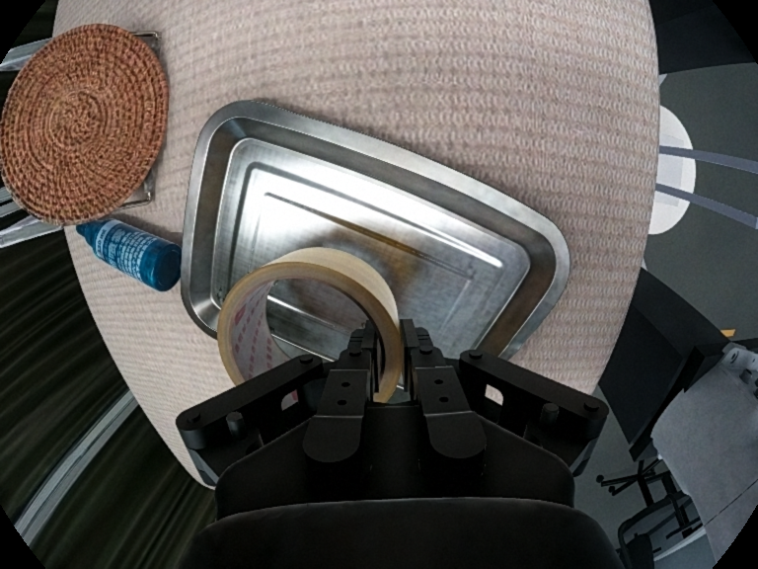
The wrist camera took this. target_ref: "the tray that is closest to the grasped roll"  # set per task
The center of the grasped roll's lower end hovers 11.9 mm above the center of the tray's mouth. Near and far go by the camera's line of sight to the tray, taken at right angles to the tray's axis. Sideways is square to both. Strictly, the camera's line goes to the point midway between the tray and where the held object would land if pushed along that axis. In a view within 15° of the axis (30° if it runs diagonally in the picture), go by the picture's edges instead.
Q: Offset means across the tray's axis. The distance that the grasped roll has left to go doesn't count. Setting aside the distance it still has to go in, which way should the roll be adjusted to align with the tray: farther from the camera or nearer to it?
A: Nearer
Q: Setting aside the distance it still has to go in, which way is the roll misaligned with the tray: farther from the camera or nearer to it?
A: Farther
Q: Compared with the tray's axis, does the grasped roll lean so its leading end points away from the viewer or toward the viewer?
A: away
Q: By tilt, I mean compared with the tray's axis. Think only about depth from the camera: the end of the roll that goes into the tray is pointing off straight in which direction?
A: Away from the camera
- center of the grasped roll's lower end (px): (323, 318)
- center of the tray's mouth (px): (340, 289)
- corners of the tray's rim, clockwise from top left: (215, 110), (566, 250), (443, 423), (190, 316)
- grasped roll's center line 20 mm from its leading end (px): (316, 330)
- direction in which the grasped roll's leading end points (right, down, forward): [0.01, -0.24, 0.97]
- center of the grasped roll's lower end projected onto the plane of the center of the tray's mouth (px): (328, 309)
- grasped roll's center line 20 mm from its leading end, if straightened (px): (312, 336)
